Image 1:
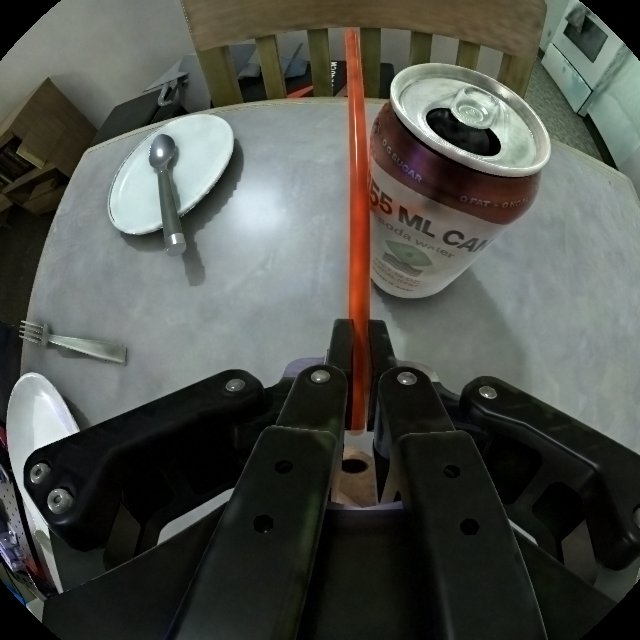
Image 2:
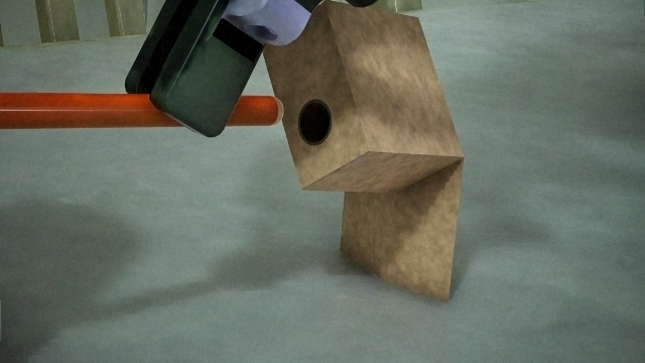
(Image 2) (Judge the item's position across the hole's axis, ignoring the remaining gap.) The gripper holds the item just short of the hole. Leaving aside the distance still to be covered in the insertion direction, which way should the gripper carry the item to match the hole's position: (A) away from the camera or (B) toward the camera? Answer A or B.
A
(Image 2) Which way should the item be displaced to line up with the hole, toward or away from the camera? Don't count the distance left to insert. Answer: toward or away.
away
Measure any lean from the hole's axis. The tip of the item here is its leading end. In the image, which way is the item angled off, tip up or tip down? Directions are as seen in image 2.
Tip up
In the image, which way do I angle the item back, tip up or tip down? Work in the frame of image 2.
Tip down
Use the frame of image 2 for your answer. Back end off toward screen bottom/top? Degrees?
Toward screen bottom, 3.8°
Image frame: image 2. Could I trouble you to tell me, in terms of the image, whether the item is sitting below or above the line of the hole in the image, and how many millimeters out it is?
Above, 2 mm
